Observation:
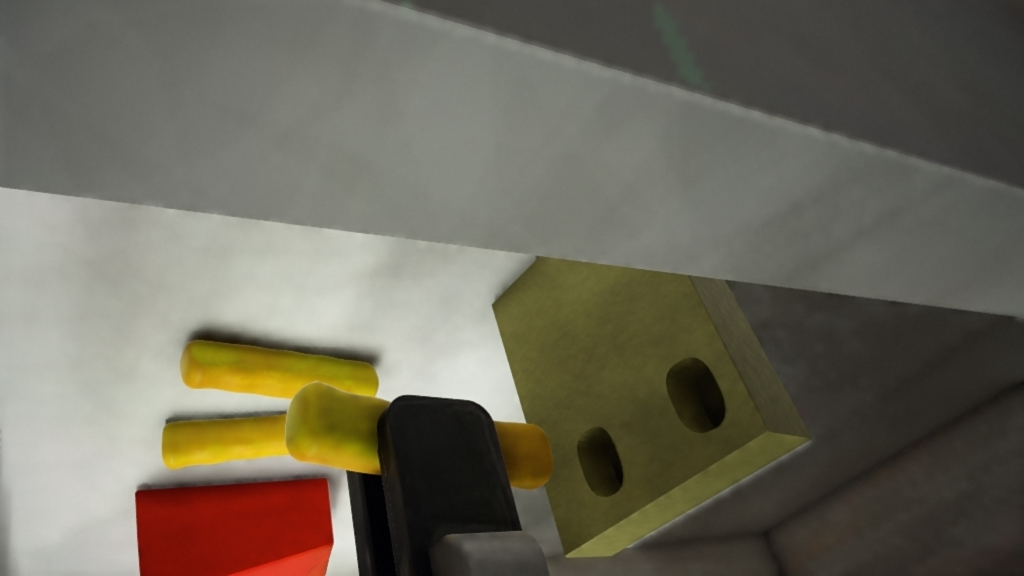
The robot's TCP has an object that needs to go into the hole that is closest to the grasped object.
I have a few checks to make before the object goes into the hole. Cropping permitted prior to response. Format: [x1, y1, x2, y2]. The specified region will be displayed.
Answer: [240, 66, 750, 576]
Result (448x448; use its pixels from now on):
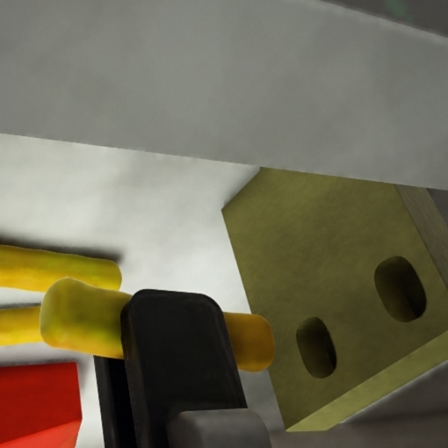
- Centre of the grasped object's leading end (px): (266, 343)
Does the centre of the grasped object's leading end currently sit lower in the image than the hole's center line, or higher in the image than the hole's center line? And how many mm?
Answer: 0.2 mm lower
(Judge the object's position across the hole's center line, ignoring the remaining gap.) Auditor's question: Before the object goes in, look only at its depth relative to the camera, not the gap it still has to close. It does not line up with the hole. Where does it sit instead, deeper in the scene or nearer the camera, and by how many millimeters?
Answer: Nearer the camera, 2.7 mm
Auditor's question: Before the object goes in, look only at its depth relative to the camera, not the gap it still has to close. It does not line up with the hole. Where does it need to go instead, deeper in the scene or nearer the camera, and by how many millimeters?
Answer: Deeper in the scene, 2.7 mm
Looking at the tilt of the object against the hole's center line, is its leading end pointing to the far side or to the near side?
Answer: Near side
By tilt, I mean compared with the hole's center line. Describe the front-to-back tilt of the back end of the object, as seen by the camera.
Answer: Leaning away from the camera
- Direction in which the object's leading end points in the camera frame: [0.82, 0.25, 0.51]
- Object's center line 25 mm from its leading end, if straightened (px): (179, 336)
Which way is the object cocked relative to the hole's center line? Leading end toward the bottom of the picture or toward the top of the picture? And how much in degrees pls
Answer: 3.4° down
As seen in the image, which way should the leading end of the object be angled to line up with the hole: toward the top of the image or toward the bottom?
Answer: top
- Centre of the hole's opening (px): (315, 347)
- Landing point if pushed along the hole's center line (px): (323, 348)
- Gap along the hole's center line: 19.9 mm
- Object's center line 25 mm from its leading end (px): (174, 328)
